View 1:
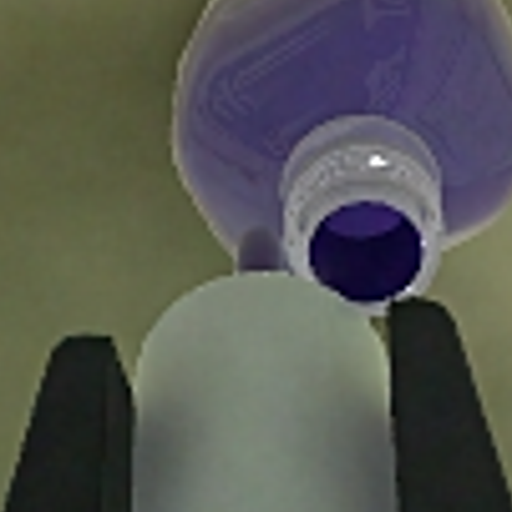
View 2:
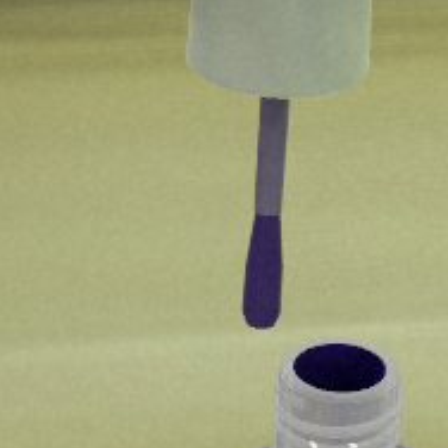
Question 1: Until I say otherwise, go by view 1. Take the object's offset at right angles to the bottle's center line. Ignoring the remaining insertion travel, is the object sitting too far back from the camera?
No.
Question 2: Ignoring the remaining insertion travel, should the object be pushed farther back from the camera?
Yes.
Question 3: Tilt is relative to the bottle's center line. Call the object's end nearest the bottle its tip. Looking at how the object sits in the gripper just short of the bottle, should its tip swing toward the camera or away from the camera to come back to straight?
Its tip should swing 5° toward the camera.
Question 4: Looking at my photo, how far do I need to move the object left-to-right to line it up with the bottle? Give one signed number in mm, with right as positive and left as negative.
+8.4 mm
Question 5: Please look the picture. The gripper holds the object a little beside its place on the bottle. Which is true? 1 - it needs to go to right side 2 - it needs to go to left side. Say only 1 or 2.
1
